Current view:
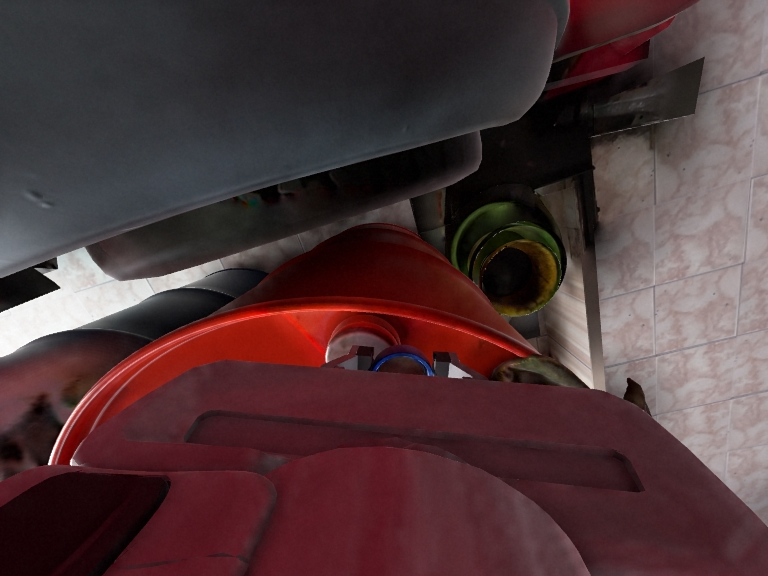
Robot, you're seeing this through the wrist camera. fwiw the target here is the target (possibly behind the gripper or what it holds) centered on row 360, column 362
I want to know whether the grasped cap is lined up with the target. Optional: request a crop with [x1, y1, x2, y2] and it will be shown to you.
[280, 270, 500, 490]
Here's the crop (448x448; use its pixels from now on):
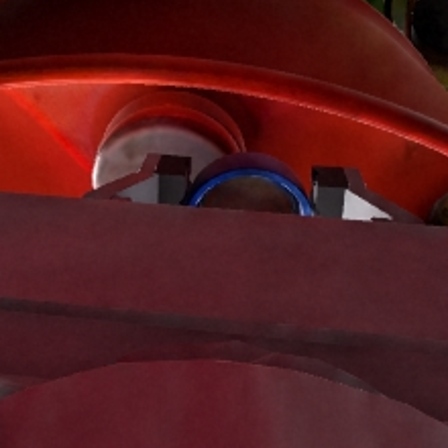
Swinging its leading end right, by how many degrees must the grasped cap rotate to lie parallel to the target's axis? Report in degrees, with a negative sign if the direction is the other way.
0.0
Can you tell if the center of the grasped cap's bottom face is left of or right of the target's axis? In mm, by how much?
right, 27.1 mm
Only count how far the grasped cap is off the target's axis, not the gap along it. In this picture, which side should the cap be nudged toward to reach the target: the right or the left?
It should be nudged toward the left.
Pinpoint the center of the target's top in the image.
(168, 184)
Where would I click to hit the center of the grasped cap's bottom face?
(246, 203)
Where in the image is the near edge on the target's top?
(169, 114)
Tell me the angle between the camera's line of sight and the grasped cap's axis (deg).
34.3 degrees
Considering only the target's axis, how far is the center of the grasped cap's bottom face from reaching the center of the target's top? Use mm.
10.3 mm
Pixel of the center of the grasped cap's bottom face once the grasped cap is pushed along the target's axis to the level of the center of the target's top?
(245, 186)
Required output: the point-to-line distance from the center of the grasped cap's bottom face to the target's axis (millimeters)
27.1 mm
